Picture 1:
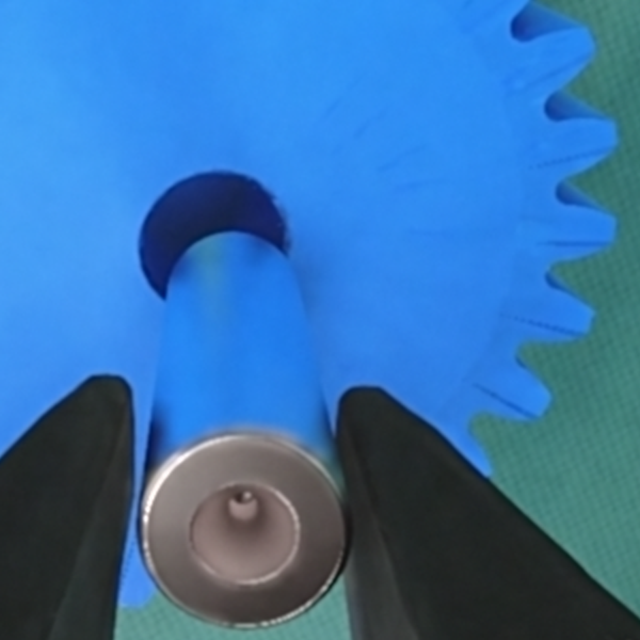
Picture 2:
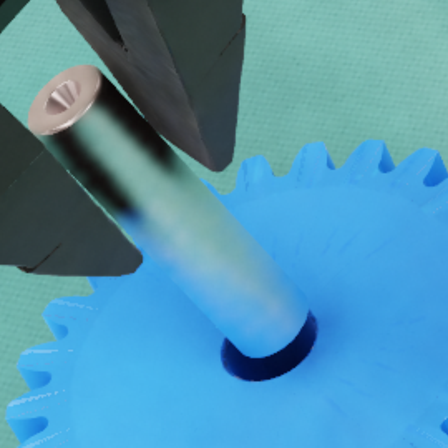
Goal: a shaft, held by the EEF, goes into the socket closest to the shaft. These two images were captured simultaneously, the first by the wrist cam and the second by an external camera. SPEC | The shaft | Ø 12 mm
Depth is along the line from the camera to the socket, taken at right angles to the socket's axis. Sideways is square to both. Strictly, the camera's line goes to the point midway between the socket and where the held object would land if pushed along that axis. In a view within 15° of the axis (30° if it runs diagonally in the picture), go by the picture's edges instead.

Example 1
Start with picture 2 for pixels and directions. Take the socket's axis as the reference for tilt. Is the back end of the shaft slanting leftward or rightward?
It slants leftward.

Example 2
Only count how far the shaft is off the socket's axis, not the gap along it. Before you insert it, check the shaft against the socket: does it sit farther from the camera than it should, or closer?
Closer

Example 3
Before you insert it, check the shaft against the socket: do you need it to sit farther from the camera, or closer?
Farther

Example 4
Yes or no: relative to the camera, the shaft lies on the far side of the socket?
No

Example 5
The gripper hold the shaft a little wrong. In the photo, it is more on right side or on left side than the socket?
Right side

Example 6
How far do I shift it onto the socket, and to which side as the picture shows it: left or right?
1.7 mm to the left
